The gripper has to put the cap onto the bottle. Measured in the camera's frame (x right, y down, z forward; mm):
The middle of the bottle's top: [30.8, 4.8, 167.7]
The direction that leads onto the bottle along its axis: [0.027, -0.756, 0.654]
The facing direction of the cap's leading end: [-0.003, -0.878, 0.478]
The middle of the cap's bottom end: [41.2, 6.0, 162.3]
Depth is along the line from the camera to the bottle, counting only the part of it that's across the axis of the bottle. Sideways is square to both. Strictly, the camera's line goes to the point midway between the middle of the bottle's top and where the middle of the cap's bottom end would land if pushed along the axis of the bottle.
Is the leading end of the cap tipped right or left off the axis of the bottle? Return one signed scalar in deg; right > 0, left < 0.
1

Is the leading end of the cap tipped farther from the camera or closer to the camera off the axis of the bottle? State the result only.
closer

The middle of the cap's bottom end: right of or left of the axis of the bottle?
right

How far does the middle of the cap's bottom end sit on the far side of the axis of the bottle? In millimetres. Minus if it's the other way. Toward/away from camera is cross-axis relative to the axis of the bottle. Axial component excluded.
-0.6
